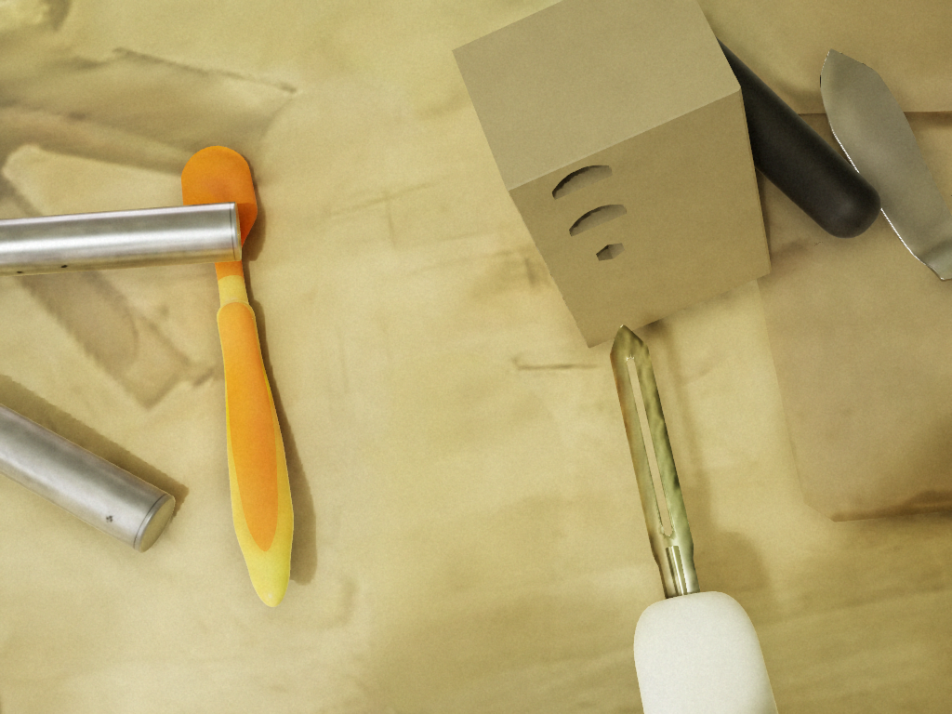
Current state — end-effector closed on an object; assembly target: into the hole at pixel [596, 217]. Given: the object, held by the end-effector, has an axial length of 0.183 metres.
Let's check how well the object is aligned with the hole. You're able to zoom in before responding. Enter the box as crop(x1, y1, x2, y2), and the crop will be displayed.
crop(420, 150, 750, 480)
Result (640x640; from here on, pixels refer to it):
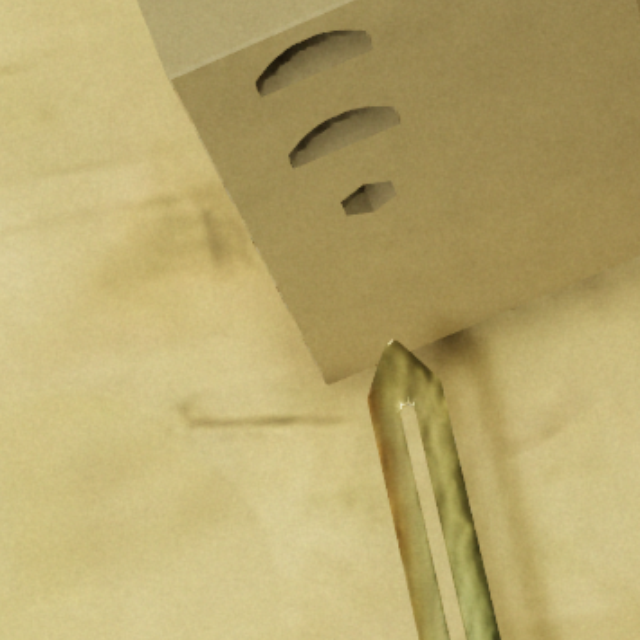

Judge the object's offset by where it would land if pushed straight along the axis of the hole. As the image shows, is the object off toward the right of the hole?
No

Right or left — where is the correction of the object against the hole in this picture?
Right

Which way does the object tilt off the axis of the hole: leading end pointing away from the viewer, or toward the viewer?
toward

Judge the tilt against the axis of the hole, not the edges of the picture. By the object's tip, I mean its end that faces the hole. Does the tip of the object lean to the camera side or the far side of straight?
It leans to the camera side, by 2°.

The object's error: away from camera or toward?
Away from the camera.

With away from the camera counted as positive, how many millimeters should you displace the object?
-7 mm

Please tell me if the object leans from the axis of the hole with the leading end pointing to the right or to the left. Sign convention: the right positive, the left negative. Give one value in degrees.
9

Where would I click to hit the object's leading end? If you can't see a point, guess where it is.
[392, 340]

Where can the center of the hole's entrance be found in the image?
[341, 131]

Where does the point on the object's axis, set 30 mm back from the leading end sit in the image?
[439, 558]

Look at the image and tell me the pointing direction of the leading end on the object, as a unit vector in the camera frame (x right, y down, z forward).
[-0.16, -0.91, 0.39]

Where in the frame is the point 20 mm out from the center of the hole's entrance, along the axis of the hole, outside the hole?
[395, 257]

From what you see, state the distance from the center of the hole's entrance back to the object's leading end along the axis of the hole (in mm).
27 mm

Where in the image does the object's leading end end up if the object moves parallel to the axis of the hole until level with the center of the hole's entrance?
[320, 168]
